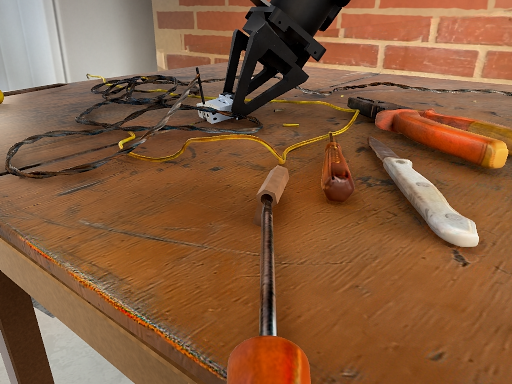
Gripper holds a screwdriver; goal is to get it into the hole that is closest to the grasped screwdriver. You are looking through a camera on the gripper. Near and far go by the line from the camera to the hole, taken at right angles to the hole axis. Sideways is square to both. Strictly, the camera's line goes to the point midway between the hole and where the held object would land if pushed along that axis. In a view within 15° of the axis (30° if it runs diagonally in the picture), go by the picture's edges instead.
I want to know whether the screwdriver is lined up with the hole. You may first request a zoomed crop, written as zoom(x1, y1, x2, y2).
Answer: zoom(200, 150, 300, 250)
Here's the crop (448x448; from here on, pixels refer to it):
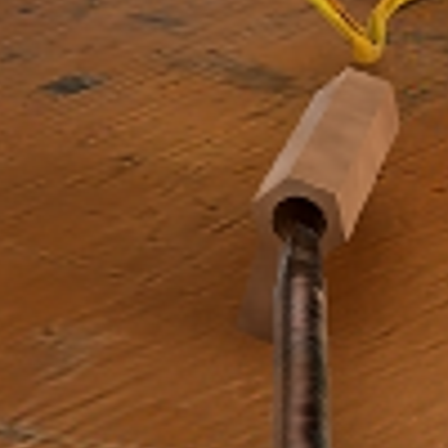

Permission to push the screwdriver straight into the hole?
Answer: Not yet. Tilt the screwdriver's back end 11° to the left and 6° further from the camera, pivoting on its leading end. Then slide it straight in.
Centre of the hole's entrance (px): (298, 222)
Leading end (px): (299, 227)
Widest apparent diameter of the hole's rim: 57 px
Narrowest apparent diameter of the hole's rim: 50 px
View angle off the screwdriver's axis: 24°
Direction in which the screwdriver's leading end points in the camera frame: [0.02, -0.38, 0.92]
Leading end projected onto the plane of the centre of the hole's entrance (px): (301, 223)
